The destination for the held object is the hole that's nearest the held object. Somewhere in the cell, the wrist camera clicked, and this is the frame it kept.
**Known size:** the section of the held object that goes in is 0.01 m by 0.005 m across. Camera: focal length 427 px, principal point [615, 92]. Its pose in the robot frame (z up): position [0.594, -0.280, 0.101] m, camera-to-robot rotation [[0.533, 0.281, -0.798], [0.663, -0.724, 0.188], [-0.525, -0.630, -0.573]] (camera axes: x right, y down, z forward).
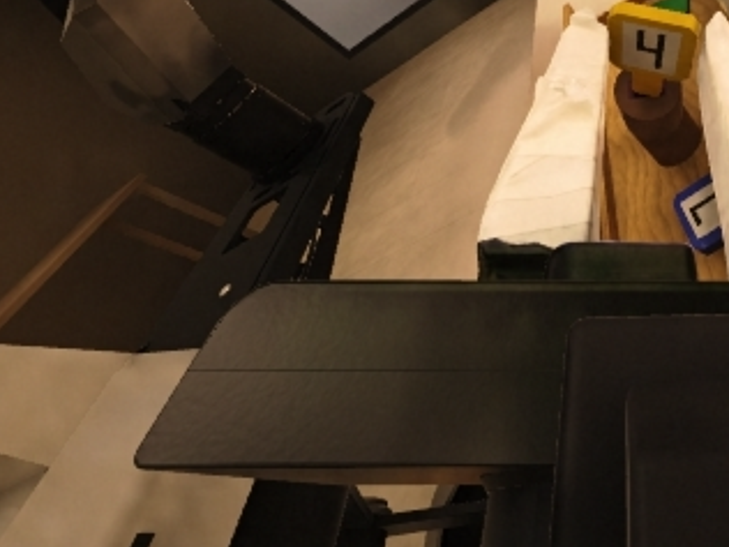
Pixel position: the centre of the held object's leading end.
[646, 91]

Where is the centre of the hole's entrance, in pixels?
[647, 88]

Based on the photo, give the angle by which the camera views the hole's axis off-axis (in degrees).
23°

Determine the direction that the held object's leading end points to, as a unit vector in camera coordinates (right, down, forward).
[0.00, 0.55, 0.84]

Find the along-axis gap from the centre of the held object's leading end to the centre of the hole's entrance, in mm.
2.2 mm

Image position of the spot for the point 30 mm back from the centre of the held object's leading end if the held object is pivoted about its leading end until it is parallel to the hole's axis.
[637, 51]

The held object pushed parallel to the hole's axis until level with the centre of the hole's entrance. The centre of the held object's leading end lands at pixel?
[647, 93]

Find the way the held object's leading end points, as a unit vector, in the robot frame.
[-0.51, -0.24, -0.82]

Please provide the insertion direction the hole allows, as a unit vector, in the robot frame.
[-0.54, 0.00, -0.84]

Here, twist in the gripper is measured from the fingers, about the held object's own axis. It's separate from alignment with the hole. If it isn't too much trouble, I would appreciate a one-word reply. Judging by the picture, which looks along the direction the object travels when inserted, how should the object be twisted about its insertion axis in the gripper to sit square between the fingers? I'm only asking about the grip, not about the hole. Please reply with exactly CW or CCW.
CCW

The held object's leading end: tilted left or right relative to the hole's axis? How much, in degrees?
left, 10°

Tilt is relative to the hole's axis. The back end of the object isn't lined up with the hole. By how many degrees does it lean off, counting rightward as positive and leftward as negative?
+10°

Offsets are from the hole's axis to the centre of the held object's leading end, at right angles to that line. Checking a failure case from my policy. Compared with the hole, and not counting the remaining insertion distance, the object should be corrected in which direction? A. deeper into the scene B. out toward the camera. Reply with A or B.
A

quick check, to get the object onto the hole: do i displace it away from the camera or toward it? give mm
away from the camera, 2.2 mm

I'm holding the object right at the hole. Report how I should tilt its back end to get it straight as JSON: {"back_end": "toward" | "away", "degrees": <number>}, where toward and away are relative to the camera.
{"back_end": "toward", "degrees": 9}

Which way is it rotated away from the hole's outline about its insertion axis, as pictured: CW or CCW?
CW

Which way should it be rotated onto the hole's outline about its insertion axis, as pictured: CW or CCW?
CCW
